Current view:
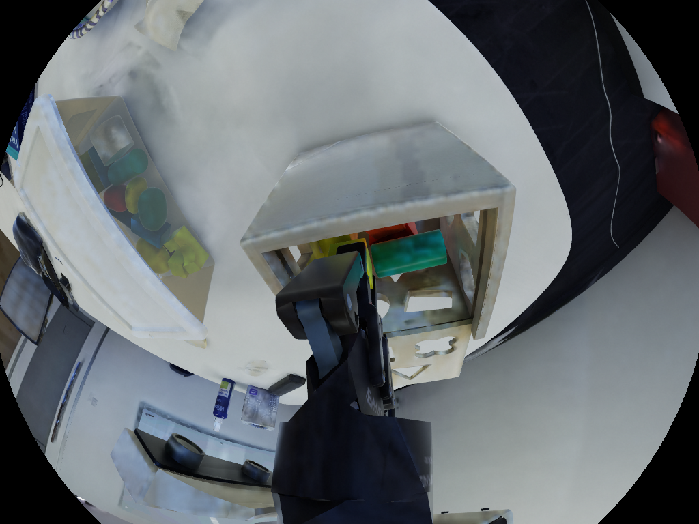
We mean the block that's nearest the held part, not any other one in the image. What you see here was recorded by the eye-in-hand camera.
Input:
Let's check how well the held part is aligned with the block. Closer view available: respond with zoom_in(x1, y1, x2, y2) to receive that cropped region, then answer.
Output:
zoom_in(300, 180, 420, 300)
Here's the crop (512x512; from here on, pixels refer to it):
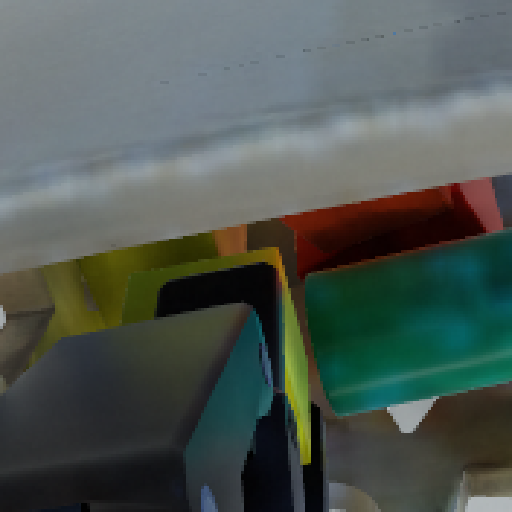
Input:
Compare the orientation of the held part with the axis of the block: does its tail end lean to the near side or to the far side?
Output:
near side
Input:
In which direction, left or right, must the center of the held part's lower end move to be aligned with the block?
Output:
left
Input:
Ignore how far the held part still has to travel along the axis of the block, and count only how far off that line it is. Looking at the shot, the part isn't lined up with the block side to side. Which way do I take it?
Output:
Left
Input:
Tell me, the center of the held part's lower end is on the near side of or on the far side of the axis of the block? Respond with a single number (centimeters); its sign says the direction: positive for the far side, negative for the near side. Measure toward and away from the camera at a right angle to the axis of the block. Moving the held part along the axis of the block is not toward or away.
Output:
-0.31
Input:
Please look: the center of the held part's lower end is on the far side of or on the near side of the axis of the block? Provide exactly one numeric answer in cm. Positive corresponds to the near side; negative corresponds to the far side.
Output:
0.31
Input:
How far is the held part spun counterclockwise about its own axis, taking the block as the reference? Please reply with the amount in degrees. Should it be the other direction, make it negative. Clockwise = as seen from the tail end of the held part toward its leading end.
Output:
-2
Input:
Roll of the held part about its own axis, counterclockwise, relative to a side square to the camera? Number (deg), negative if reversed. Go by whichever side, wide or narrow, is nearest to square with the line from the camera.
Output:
17
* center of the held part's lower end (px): (220, 318)
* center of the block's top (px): (159, 291)
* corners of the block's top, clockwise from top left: (69, 251), (208, 222), (245, 329), (116, 353)
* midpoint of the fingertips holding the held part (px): (243, 354)
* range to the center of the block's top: 22.1 cm
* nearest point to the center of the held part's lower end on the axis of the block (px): (155, 324)
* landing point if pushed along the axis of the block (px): (222, 285)
